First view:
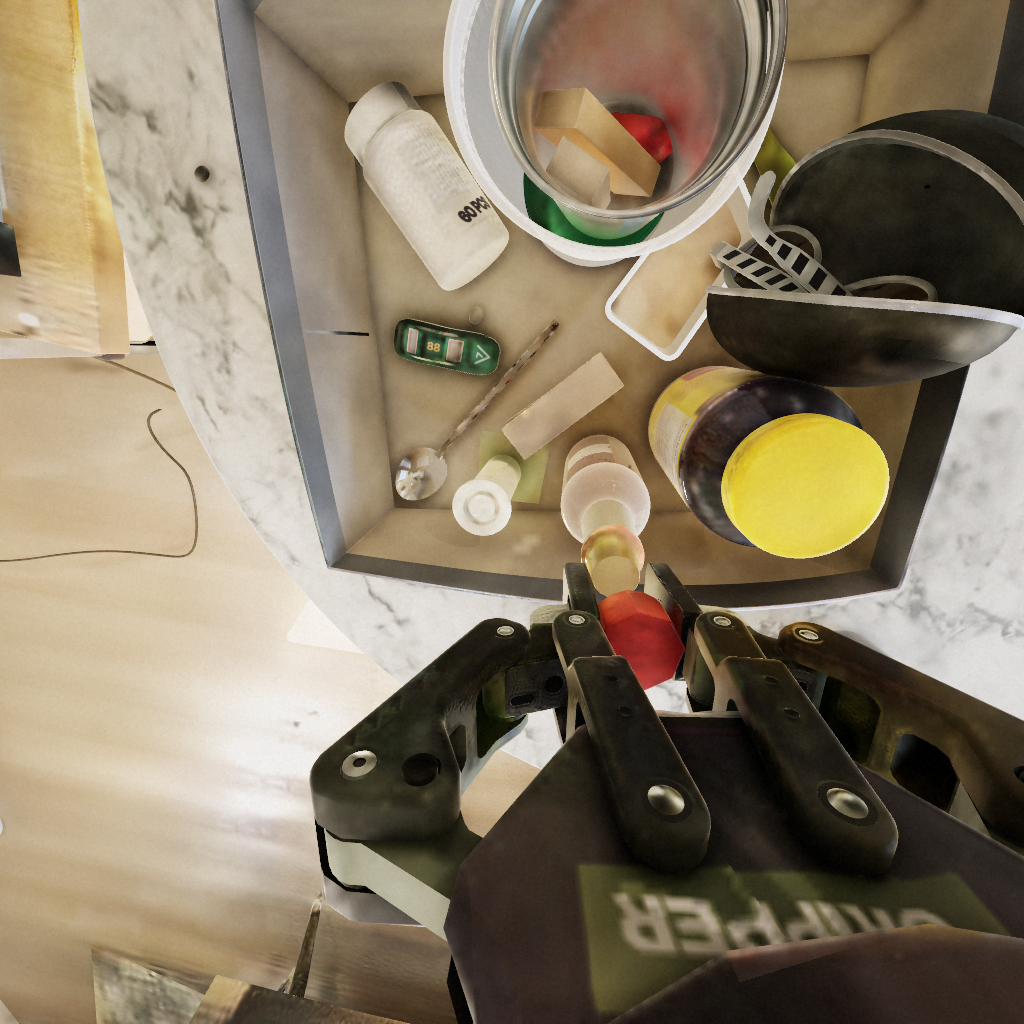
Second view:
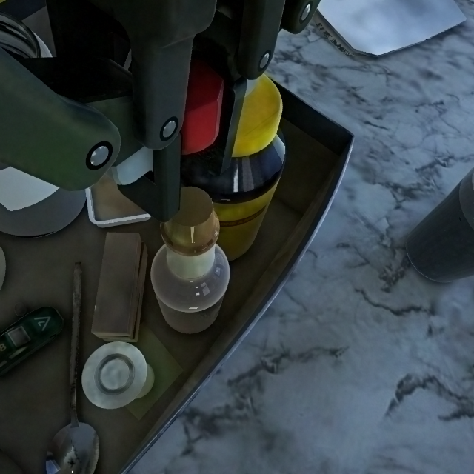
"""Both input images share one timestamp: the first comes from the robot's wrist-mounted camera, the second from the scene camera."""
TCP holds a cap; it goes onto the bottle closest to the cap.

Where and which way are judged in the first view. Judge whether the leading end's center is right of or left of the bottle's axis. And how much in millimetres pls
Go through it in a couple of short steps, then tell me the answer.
Leading end at (628, 626), bottle at (615, 577)
Gap along the axis ≈ 42.0 mm
Pushed straight on, it lands at (618, 566)
Its miss has a component of 4.2 px right
Scale that way ≈ 2.66 px/mm
Offset = 4.2 / 2.66 = 1.6 mm
So: right, 1.6 mm
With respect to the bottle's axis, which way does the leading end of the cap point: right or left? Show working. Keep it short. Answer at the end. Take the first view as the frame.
Leading end at (628, 626)
10 mm back along its center line: (636, 644)
If it were straight, that would be at (631, 646)
The difference has a component of 4.9 px right
At about 3.66 px/mm, that's 4.9 / 3.66 = 1.3 mm
Its tail end leans asin(1.3 / 10) = 7° that way, so its leading end points left
So: left
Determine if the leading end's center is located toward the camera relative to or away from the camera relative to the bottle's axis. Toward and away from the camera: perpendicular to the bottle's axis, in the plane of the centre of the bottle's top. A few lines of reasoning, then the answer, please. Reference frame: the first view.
The first view: leading end at (628, 626), bottle at (615, 577)
The second view: leading end at (178, 125), bottle at (190, 205)
Let g be the gap along the axis, d the offset away from the first view's camera, and s the offset to the right in the first view
s ≈ 1.6 mm
In the first view it looks 15.0 mm out along the axis: 0.45 g + 0.89 d - 0.01 s = 15.0
In the second view it looks 23.3 mm out along the axis: 0.48 g - 0.43 d + 0.77 s = 23.3
Solving: g = 42.0 mm, d = -4.4 mm
So: toward
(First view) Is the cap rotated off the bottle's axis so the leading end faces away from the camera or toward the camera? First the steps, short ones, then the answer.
If it were straight, the cap would be seen about 33° from end-on
It's seen about 31° from end-on
Its tail end leans 33 - 31 = 2° toward the camera, so its leading end points away from the camera
So: away
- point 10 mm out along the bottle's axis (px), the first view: (617, 589)
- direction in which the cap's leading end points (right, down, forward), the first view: [0.01, -0.26, 0.97]
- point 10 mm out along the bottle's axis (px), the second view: (190, 192)
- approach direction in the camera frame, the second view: [-0.12, 0.40, 0.91]
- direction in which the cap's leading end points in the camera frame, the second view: [-0.13, 0.53, 0.84]
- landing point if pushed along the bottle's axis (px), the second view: (182, 197)
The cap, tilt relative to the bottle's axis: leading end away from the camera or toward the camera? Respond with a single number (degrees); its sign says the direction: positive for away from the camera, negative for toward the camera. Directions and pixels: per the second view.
-8
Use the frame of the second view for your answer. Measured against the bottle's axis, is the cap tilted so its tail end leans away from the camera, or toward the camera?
away
